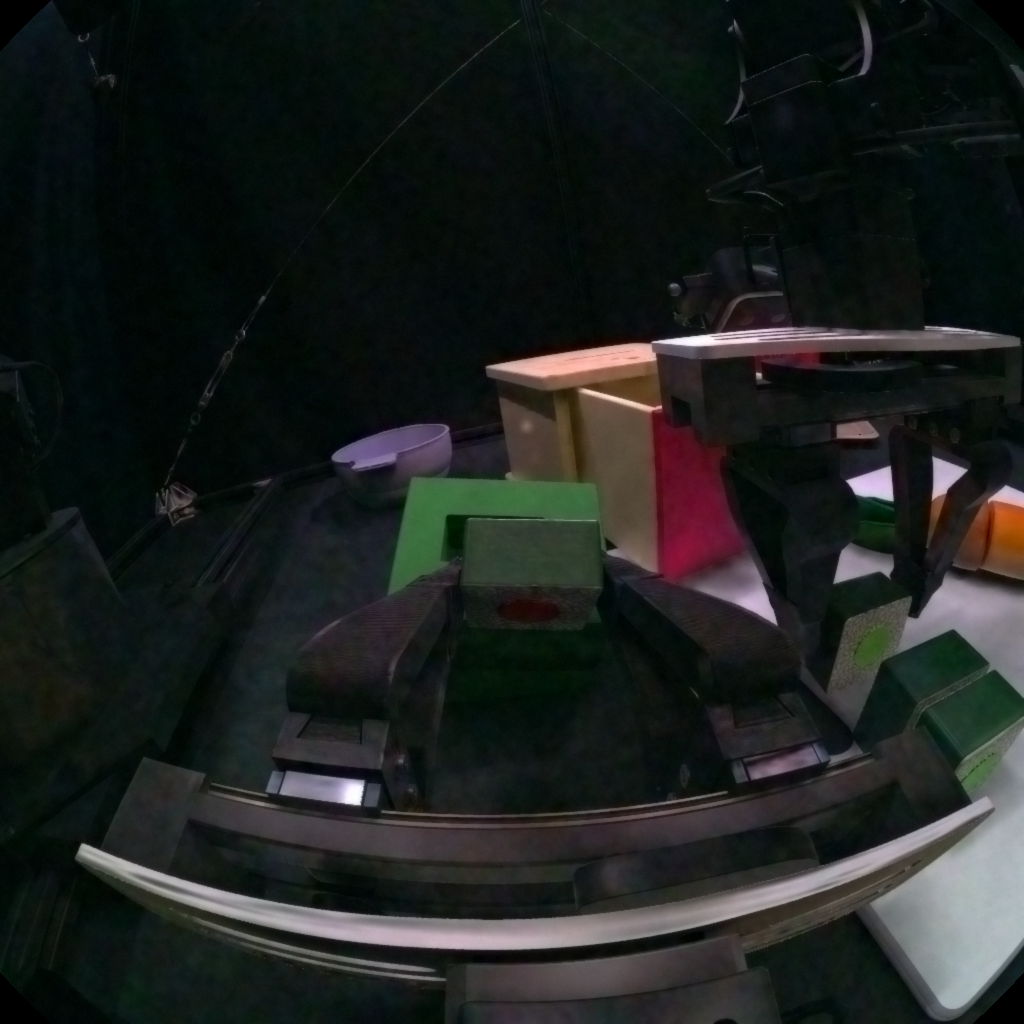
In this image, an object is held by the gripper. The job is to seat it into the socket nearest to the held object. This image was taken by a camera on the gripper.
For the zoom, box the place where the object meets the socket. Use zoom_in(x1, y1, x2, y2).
zoom_in(370, 430, 680, 740)
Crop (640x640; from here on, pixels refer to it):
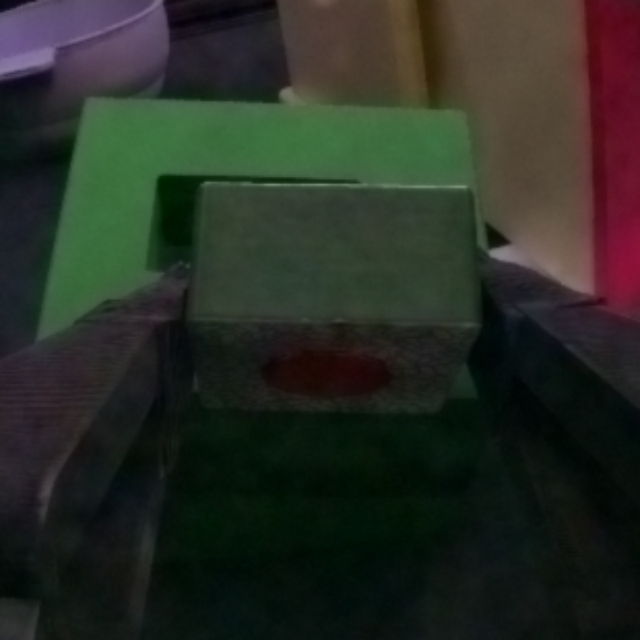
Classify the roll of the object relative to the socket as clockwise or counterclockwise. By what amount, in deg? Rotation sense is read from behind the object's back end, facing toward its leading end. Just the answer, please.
0°
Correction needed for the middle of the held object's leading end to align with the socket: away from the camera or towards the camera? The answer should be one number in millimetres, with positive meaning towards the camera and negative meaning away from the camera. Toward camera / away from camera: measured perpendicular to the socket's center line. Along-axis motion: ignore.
-26.9
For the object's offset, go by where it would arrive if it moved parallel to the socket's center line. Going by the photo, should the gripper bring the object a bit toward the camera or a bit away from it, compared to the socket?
A bit away from the camera, 26.9 mm.
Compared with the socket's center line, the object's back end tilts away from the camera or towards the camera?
Towards
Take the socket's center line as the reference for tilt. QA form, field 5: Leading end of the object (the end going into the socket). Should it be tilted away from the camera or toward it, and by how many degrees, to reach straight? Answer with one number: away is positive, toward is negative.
-11°
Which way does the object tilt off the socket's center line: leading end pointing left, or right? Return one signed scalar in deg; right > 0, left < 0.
1
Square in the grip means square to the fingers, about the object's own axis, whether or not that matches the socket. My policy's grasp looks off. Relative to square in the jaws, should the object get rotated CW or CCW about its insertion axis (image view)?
CCW
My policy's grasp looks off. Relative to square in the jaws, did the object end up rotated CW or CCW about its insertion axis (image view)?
CW
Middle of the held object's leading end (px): [321, 349]
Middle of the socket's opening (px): [258, 225]
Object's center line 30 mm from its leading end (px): [328, 272]
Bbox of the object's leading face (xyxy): [201, 285, 439, 415]
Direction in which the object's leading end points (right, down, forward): [-0.01, 0.51, 0.86]
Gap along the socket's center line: 3.0 mm
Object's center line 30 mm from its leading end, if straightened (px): [335, 236]
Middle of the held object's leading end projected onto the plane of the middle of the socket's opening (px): [320, 359]
